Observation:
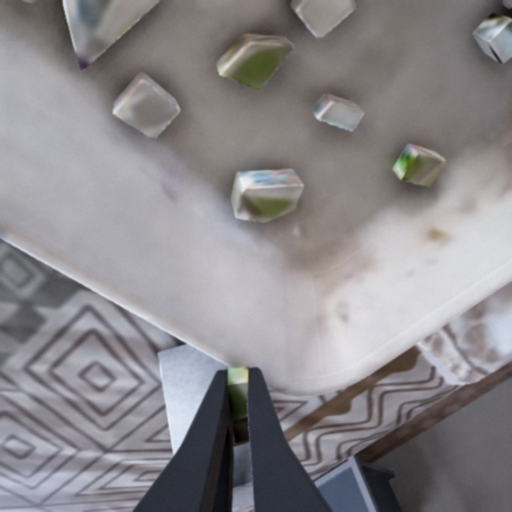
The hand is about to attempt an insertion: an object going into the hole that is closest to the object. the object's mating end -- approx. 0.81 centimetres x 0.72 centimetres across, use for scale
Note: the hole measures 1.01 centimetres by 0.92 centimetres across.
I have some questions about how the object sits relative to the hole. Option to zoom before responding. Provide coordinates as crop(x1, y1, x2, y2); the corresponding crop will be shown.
crop(170, 350, 320, 500)
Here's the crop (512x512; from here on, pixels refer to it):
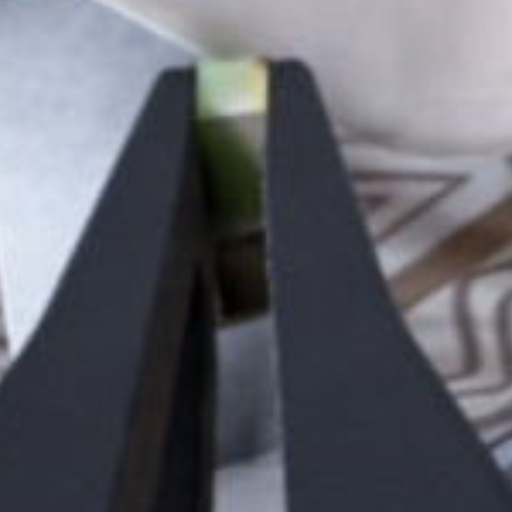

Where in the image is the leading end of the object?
(244, 206)

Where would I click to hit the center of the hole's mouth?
(257, 253)

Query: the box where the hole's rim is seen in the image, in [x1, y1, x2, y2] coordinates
[196, 191, 320, 319]

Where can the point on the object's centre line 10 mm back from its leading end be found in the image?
(231, 108)

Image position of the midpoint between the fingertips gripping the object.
(239, 107)

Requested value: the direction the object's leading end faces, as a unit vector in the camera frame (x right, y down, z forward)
[0.10, 0.93, 0.36]

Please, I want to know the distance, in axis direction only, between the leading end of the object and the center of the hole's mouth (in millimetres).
13.8 mm

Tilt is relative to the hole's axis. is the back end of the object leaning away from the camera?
yes

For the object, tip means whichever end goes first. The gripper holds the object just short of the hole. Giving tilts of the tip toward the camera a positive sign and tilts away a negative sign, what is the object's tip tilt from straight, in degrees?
+22°

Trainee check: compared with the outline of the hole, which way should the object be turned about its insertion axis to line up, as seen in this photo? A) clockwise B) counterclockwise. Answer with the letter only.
B

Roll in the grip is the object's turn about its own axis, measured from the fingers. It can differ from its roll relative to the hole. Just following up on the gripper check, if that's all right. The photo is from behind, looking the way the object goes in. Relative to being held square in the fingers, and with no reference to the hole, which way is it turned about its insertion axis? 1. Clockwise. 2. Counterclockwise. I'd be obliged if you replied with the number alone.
2

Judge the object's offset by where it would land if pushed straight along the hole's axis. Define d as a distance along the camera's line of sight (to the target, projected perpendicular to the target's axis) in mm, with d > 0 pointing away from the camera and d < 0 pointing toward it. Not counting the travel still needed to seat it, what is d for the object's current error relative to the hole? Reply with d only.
-2.8

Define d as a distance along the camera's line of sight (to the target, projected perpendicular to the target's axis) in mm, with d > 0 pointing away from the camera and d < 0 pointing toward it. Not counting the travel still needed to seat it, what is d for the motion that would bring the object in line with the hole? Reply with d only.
2.8
